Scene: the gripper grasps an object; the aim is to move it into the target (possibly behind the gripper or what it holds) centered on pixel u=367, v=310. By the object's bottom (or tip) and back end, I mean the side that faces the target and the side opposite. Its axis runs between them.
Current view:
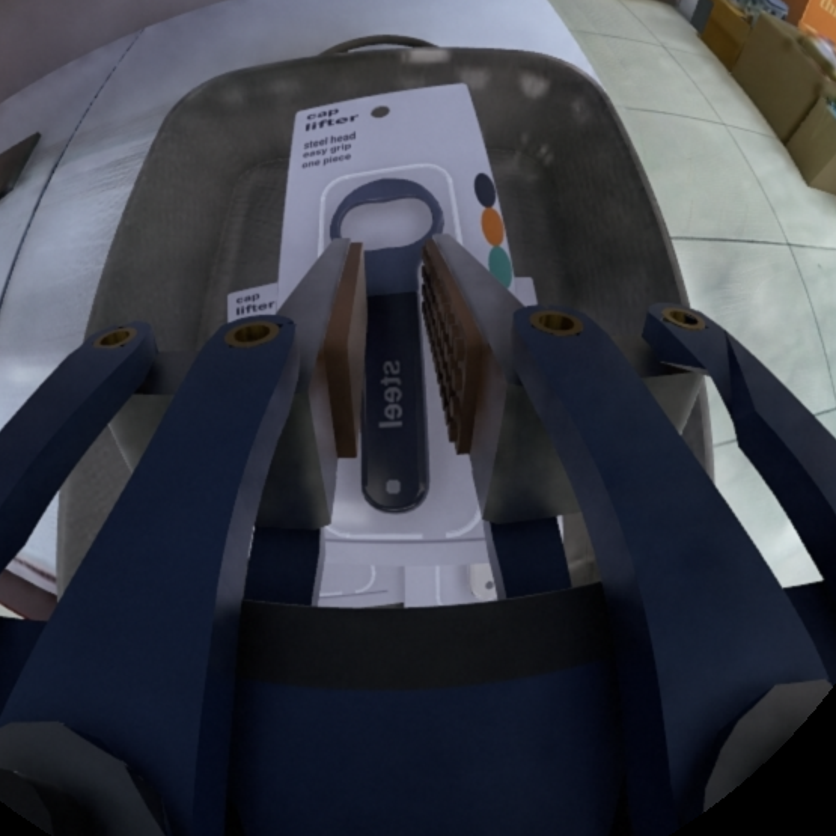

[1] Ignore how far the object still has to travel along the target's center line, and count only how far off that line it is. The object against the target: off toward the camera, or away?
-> away
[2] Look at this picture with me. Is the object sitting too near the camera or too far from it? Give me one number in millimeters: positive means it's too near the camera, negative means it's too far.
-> -4 mm
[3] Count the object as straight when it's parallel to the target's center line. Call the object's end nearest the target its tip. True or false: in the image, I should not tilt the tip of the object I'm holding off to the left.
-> False
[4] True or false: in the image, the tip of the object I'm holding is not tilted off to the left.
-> True
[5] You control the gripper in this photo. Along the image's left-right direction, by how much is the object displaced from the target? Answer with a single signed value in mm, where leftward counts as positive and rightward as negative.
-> -9 mm
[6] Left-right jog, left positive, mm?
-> 9 mm
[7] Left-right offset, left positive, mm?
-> -9 mm
